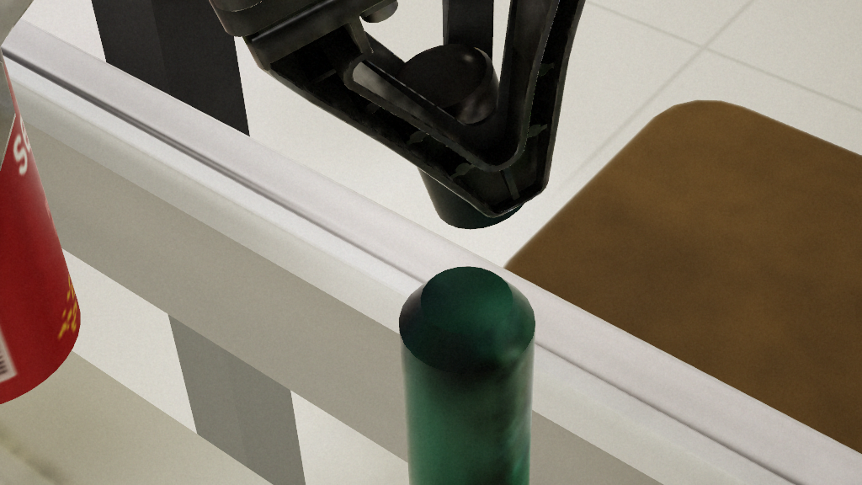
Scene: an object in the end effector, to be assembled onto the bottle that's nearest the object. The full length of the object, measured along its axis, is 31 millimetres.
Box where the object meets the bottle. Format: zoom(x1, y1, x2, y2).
zoom(240, 0, 710, 470)
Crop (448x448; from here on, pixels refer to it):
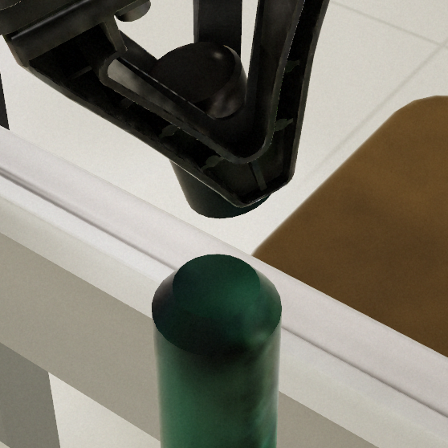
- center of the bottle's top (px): (216,285)
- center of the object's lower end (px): (231,182)
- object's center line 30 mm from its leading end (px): (191,78)
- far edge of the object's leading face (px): (231,149)
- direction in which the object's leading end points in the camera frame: [0.29, 0.66, 0.69]
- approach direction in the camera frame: [0.03, 0.71, 0.70]
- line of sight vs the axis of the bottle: 43°
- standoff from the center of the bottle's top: 16 mm
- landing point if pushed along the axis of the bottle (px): (231,234)
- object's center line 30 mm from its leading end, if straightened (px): (231,71)
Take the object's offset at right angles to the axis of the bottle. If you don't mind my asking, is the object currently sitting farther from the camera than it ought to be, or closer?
farther
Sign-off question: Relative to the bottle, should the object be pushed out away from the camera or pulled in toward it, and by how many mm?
In toward the camera, 15 mm
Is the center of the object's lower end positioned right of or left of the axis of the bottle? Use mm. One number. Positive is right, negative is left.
3
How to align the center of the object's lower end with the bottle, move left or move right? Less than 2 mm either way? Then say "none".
left
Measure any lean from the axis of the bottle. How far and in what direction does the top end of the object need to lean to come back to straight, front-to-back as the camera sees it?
2° away from the camera
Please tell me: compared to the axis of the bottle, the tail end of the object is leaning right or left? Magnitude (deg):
left, 16°
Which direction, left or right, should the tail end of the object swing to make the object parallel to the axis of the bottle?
right
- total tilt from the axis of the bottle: 16°
